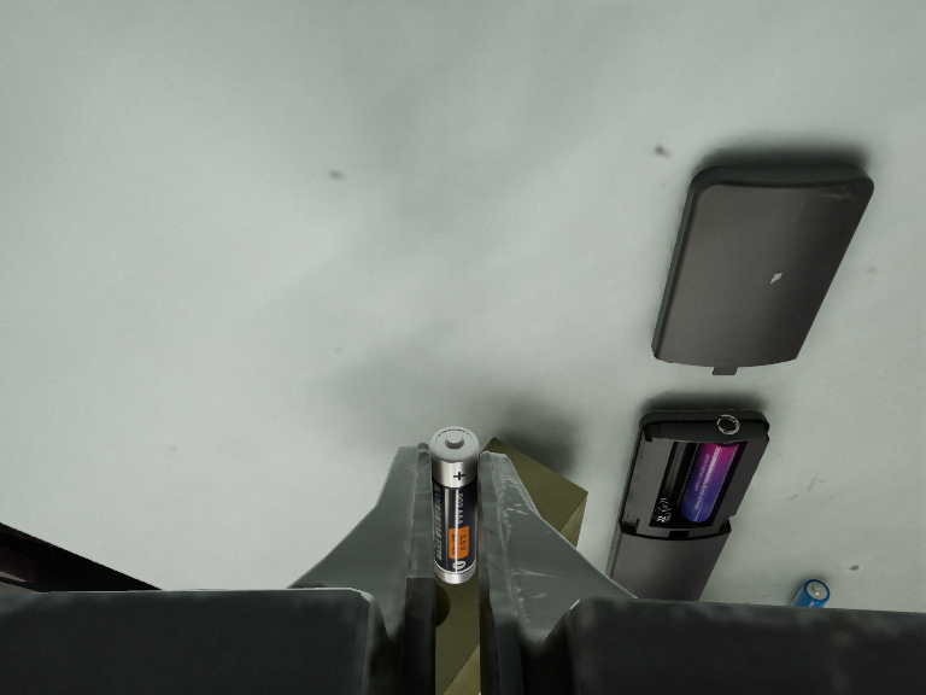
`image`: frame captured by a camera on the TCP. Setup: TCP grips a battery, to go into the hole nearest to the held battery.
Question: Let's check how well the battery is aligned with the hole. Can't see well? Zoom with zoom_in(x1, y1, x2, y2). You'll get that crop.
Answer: zoom_in(340, 450, 540, 650)
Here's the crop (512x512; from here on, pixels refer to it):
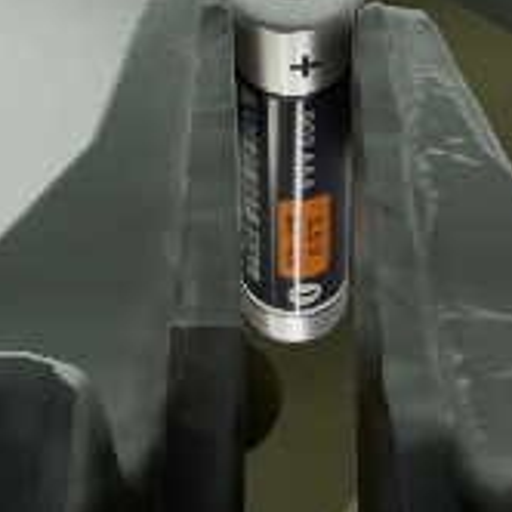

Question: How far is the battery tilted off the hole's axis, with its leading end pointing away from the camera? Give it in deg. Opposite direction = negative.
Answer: -8

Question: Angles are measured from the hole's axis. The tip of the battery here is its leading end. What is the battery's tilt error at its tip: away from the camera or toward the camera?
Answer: The tip is off by 8° toward the camera.

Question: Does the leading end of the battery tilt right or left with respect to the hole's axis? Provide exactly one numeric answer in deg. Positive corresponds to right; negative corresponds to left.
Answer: -2

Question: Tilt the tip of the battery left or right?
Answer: Right
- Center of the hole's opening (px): [221, 397]
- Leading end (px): [294, 298]
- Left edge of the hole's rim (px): [160, 403]
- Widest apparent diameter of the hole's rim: 124 px
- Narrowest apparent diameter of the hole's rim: 117 px
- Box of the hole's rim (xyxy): [160, 338, 282, 458]
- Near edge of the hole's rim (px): [225, 458]
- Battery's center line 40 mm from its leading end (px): [292, 3]
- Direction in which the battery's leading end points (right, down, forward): [0.00, 0.79, 0.61]
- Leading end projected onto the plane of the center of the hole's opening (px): [298, 394]
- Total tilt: 8°
